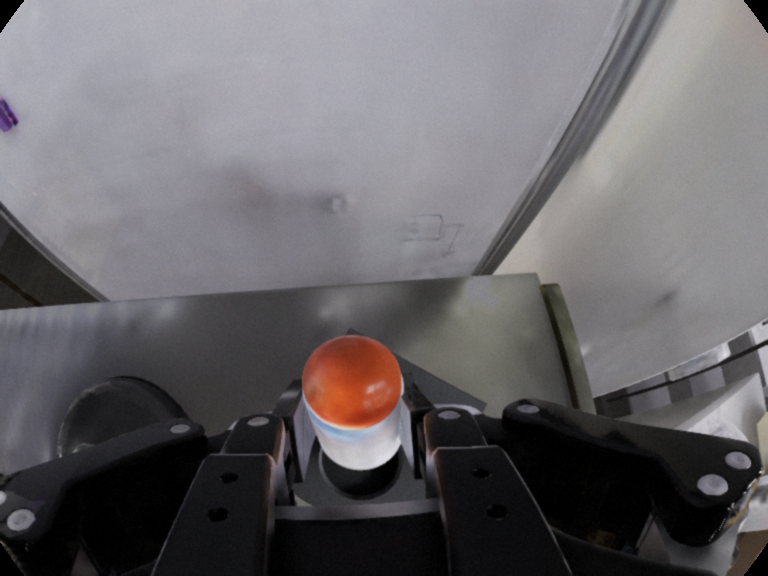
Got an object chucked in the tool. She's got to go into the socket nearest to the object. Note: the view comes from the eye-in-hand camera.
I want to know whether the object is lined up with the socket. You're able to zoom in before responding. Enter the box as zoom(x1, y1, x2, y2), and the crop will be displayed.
zoom(270, 330, 490, 550)
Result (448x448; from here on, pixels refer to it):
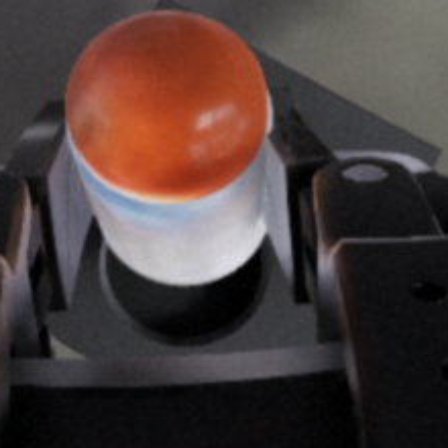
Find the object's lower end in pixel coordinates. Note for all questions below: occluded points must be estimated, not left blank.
(184, 206)
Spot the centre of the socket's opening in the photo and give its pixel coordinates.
(184, 266)
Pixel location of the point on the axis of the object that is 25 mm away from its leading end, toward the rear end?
(176, 161)
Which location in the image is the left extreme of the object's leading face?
(100, 204)
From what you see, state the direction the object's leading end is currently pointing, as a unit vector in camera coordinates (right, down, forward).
[-0.01, 0.69, 0.72]
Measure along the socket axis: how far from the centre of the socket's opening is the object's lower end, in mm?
Hard to tell when looking along the axis: about 0 to 11 mm. A look from the side would settle it.
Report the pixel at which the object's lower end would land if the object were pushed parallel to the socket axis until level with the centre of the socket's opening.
(183, 207)
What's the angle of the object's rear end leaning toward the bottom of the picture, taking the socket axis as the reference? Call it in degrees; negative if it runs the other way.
-16
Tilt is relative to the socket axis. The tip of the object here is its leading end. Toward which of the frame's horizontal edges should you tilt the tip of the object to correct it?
Toward the top edge
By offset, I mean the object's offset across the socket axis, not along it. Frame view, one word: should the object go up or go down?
down
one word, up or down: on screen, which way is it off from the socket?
up
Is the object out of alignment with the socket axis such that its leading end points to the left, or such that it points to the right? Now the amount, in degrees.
4° right
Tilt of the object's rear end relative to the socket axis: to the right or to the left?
Left
